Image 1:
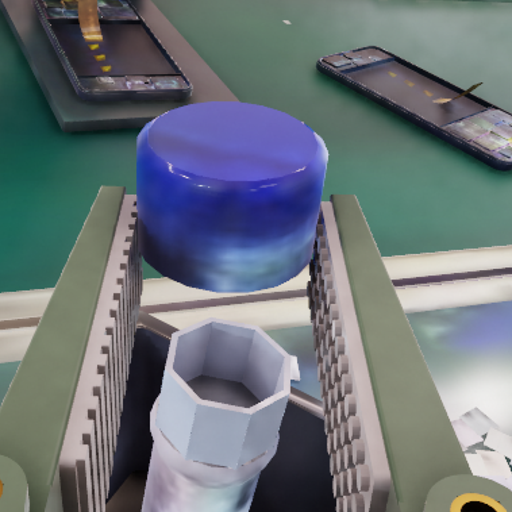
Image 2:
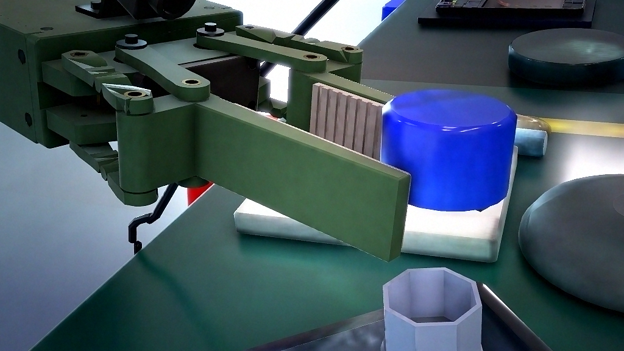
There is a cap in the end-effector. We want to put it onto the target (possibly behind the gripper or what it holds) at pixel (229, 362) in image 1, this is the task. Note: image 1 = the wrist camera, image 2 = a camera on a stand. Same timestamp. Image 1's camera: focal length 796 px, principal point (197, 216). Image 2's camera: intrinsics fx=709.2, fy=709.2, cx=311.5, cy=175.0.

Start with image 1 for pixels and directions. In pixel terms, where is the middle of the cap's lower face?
(224, 237)

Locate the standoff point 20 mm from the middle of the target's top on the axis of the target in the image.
(246, 292)

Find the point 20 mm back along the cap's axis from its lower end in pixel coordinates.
(232, 145)

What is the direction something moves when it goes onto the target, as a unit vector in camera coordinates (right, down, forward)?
[-0.15, 0.81, 0.56]

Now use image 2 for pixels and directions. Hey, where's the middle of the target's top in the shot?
(430, 295)

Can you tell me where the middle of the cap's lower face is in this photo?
(442, 183)

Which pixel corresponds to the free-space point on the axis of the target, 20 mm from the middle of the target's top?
(430, 235)

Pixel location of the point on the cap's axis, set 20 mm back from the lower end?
(448, 112)

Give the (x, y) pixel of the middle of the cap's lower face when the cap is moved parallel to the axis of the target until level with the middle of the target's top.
(443, 283)

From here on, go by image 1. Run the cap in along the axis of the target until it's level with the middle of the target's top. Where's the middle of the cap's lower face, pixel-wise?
(199, 359)

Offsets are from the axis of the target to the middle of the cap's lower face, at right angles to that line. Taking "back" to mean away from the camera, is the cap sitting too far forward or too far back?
too far forward

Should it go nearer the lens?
No

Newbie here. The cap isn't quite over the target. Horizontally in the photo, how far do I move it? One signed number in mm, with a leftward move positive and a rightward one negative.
-7 mm

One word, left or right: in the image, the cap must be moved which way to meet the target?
right

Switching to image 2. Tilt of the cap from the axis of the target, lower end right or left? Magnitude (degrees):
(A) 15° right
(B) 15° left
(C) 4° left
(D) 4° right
C

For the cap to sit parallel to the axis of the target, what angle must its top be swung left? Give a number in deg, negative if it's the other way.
+4
